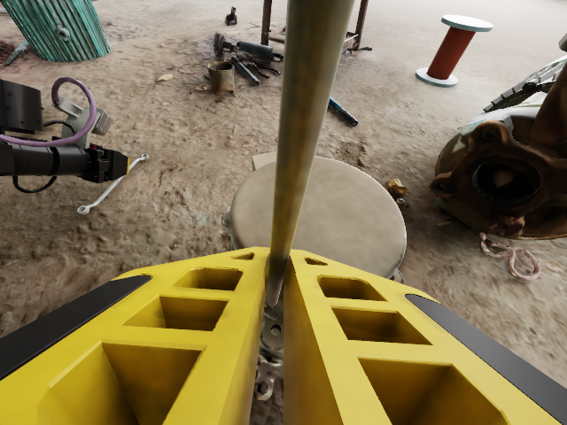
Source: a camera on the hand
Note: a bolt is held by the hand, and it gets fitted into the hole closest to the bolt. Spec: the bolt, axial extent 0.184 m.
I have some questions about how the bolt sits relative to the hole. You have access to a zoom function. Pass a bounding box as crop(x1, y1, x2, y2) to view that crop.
crop(220, 270, 320, 370)
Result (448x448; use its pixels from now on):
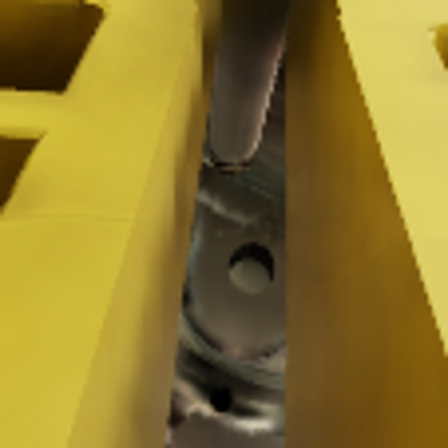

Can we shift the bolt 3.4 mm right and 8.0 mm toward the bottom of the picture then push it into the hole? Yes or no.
No. Tilt the bolt's top 4.7° toward the top of the picture, pivoting on its lower end. Then make that move, and slide it straight in.
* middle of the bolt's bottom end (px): [231, 153]
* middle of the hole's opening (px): [251, 268]
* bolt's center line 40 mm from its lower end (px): [247, 53]
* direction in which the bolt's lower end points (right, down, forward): [-0.08, 0.55, 0.83]
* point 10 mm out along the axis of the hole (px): [255, 251]
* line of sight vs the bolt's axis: 11.2°
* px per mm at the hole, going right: 7.8

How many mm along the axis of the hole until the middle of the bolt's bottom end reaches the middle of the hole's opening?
Unclear when looking along the axis: roughly 10 to 26 mm. A look from the side would settle it.
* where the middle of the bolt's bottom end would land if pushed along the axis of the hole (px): [227, 201]
